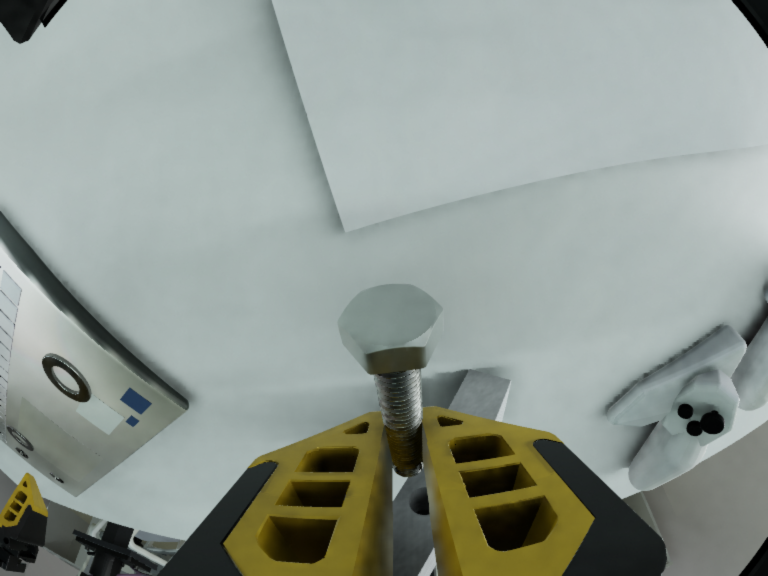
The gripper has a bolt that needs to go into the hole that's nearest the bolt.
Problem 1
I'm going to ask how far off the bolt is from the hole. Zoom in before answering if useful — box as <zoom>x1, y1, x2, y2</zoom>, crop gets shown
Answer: <zoom>330, 380, 510, 560</zoom>
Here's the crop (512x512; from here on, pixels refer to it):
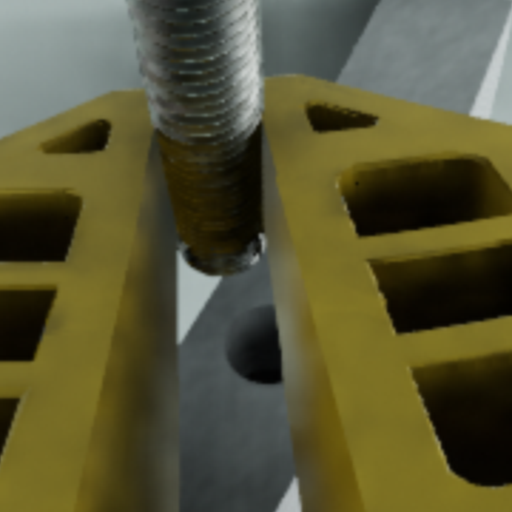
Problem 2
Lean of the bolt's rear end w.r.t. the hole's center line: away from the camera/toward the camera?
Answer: Toward
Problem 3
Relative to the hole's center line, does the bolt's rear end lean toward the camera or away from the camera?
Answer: Toward
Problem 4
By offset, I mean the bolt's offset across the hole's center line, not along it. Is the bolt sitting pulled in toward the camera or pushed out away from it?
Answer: Pushed out away from the camera, 5.3 mm.
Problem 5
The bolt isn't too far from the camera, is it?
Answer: Yes, it is.
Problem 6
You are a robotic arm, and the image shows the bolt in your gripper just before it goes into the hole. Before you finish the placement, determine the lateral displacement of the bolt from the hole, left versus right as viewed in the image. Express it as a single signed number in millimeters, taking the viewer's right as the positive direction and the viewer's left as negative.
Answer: -4.6 mm
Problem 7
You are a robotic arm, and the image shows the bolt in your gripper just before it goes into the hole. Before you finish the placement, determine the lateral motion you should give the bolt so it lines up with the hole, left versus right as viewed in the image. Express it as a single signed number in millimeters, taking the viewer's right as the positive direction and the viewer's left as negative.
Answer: +4.6 mm
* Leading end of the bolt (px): (223, 241)
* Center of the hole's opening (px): (269, 344)
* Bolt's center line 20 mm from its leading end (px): (212, 153)
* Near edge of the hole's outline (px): (271, 384)
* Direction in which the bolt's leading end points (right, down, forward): [0.10, 0.79, 0.61]
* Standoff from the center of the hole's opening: 15.9 mm
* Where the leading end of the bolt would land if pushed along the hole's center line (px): (227, 306)
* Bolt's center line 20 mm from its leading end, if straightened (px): (214, 131)
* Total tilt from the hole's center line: 6.8°
